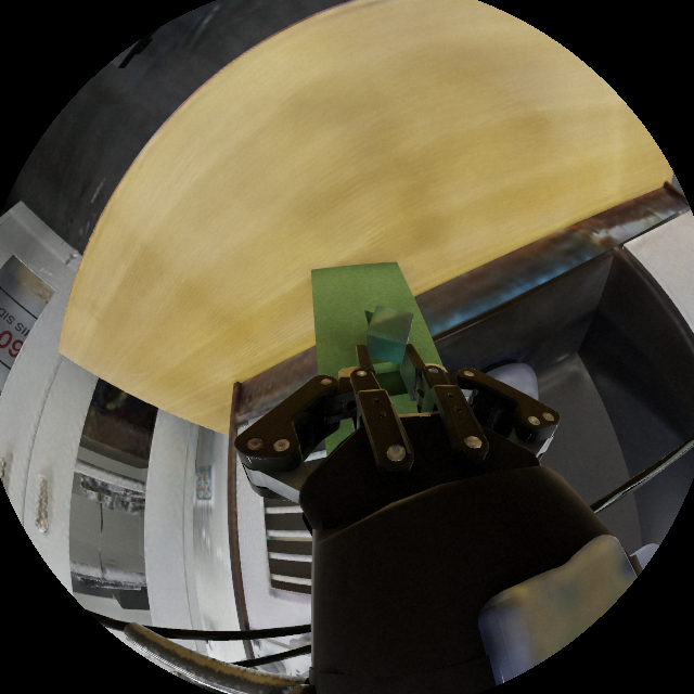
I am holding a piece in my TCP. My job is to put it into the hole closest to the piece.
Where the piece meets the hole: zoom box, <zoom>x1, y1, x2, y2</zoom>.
<zoom>310, 290, 450, 430</zoom>
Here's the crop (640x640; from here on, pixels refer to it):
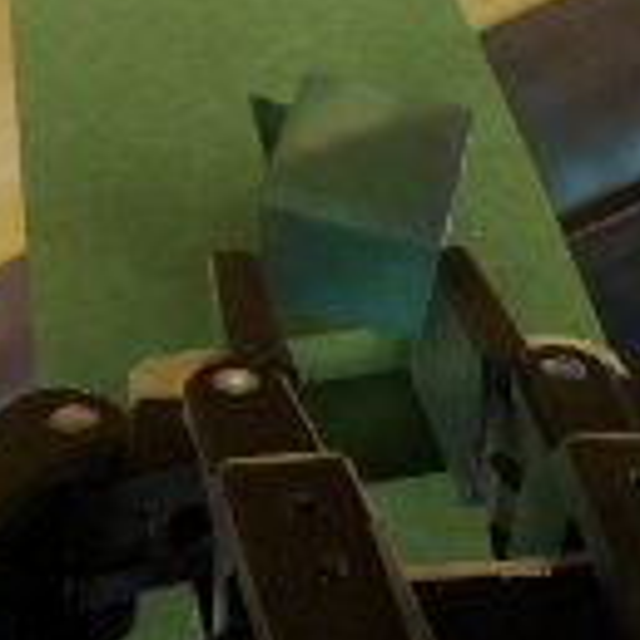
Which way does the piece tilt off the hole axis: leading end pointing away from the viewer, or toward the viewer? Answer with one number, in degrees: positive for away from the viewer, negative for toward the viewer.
3
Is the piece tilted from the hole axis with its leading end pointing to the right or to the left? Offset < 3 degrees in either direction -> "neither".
neither
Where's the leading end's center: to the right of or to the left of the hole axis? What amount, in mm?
Left, 6.6 mm
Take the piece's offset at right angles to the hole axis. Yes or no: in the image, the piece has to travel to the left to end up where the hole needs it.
No
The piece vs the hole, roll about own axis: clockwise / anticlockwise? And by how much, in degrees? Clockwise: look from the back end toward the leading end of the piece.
Clockwise, 28 degrees
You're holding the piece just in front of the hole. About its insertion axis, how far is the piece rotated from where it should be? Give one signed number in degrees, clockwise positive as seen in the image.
+28°
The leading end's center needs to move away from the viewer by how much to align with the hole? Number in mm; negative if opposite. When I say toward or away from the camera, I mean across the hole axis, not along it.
-15.6
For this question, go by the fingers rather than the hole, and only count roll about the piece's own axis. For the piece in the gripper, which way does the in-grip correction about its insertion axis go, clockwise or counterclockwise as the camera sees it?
counterclockwise
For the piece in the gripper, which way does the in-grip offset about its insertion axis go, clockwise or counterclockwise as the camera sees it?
clockwise
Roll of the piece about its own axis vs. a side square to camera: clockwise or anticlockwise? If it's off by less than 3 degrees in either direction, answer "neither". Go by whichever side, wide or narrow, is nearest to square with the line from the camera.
Clockwise
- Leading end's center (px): x=357, y=256
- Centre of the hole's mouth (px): x=370, y=403
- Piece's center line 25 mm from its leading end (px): x=370, y=152
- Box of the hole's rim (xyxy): [268, 319, 477, 495]
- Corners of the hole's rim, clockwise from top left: x=268, y=342, x=432, y=319, x=477, y=466, x=301, y=495
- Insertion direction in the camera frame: [0.03, 0.60, 0.80]
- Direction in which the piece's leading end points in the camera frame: [0.06, 0.56, 0.83]
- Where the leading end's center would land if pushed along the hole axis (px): x=346, y=315
